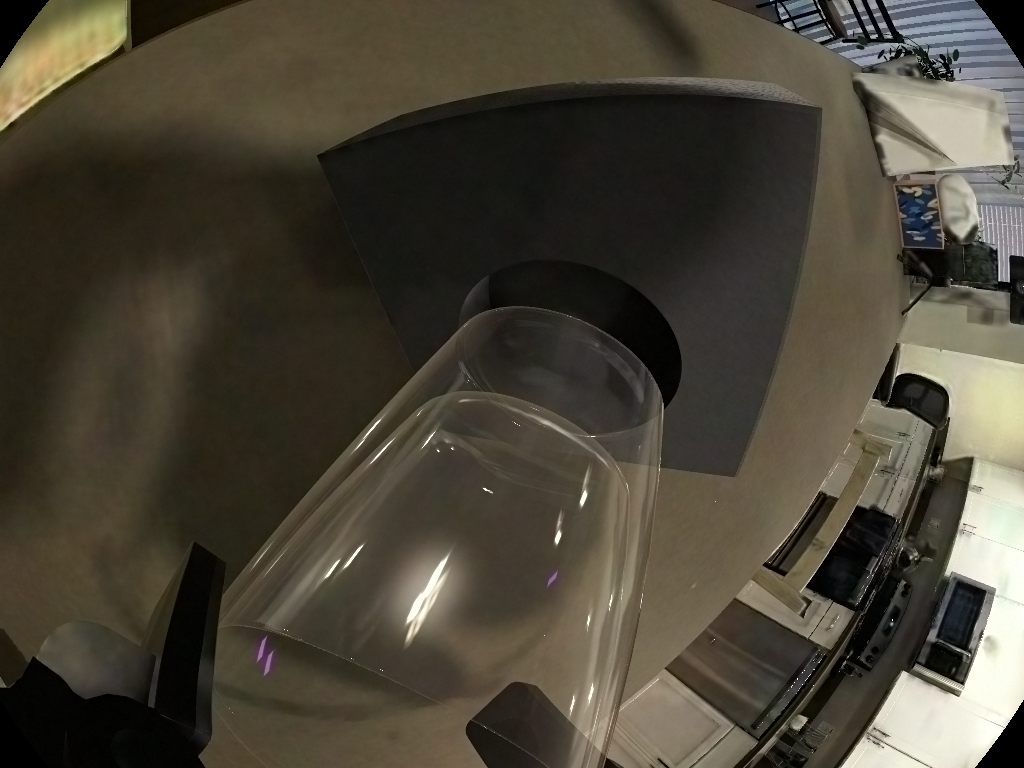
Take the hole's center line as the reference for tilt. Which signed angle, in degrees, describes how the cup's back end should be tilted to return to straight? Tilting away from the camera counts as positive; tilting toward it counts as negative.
-7.7°
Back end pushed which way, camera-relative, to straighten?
Toward the camera.
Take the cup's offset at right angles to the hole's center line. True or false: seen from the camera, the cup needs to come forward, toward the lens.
False
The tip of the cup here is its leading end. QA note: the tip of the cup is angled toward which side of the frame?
Right
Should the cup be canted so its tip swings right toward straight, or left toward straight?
Left
